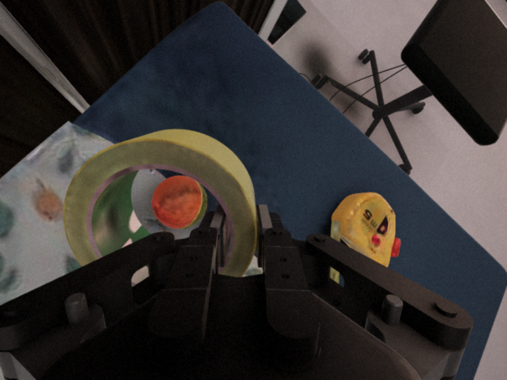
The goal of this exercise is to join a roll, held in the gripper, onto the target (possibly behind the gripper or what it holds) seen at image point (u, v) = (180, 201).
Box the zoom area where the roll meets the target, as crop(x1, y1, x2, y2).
crop(0, 40, 270, 310)
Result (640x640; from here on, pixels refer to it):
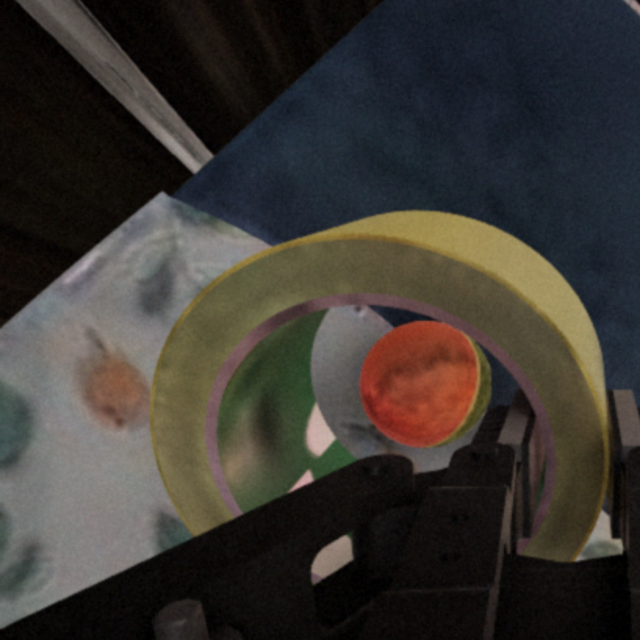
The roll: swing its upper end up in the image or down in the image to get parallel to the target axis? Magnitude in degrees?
24.0° up
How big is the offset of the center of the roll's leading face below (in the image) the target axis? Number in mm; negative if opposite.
1.8
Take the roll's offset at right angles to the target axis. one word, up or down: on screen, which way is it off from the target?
down
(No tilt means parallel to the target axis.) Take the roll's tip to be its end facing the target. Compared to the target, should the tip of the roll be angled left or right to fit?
Left.
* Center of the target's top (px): [427, 382]
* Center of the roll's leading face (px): [434, 384]
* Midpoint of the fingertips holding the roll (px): [574, 434]
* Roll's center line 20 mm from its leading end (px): [416, 412]
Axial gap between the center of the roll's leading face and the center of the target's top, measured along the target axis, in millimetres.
Can't tell exactly when looking along the axis: about 21 to 44 mm. A side view would settle it.
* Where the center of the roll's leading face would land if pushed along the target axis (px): [433, 387]
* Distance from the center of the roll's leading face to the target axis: 2.7 mm
